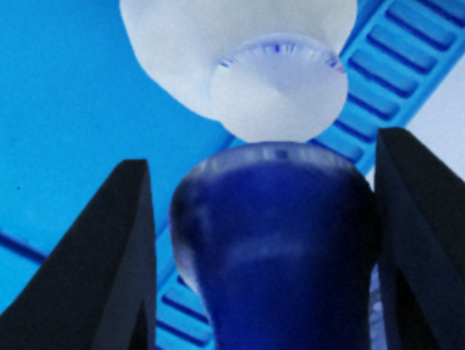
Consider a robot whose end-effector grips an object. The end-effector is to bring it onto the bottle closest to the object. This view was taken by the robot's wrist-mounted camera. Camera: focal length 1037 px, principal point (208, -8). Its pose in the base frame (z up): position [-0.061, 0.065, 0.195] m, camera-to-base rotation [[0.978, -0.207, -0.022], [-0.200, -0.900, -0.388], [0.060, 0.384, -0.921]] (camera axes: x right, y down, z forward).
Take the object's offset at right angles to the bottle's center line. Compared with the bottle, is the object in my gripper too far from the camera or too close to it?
It's too far from the camera.

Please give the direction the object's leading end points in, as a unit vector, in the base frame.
[0.04, 0.18, -0.98]

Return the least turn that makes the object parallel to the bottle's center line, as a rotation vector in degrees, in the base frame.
[-11, 2, 0]

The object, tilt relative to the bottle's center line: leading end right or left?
Right

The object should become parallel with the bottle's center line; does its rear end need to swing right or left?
Right

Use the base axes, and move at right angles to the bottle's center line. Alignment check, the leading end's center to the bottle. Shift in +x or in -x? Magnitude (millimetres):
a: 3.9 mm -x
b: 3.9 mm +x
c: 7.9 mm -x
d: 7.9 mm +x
b

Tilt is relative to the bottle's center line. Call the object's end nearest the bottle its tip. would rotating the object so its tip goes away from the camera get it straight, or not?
yes

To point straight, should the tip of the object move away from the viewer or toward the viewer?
away

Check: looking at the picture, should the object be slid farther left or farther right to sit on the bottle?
Farther right
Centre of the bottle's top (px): (278, 92)
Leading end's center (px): (270, 210)
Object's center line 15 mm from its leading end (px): (287, 321)
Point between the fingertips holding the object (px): (262, 186)
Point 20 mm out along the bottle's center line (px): (300, 178)
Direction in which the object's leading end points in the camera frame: [-0.06, -0.55, 0.83]
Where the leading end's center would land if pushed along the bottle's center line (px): (251, 114)
